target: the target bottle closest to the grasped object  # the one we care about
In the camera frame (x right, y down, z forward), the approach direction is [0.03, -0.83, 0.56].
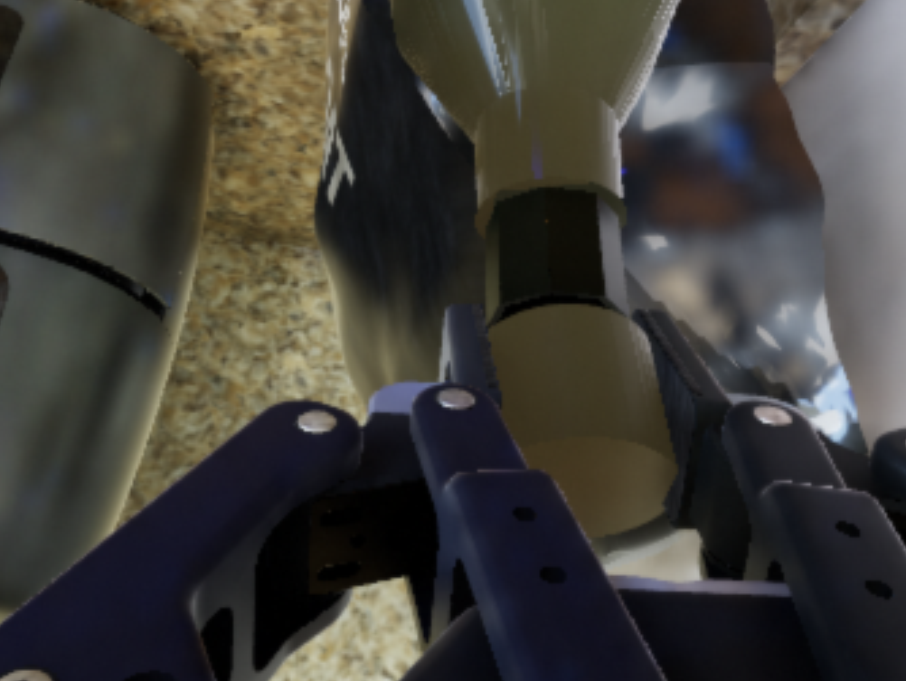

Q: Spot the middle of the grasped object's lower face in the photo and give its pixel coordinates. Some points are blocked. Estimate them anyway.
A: (559, 359)
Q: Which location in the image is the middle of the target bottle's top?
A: (557, 323)
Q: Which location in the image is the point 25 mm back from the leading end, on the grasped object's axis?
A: (576, 489)
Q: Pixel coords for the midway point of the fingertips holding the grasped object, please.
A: (550, 351)
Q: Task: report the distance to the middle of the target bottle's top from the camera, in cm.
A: 16.9 cm
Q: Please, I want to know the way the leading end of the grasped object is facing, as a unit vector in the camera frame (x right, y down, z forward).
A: [0.00, -0.68, 0.73]
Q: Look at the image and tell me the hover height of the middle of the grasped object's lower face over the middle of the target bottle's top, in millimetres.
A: 9.0 mm
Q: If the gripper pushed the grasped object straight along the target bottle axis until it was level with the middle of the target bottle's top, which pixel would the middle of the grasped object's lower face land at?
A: (556, 313)
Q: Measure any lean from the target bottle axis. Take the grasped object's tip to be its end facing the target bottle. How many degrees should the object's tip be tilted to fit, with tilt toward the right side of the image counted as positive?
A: 3.3°
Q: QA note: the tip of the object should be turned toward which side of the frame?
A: Right
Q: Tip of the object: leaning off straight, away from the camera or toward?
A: Away
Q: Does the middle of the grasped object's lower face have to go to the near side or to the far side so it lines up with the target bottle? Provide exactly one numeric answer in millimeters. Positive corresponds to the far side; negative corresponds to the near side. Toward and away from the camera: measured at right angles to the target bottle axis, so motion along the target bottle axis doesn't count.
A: +4.0
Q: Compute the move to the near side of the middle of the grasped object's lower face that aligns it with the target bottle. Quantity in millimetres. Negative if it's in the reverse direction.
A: -4.0
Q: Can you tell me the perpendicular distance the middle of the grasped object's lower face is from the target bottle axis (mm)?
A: 4.0 mm
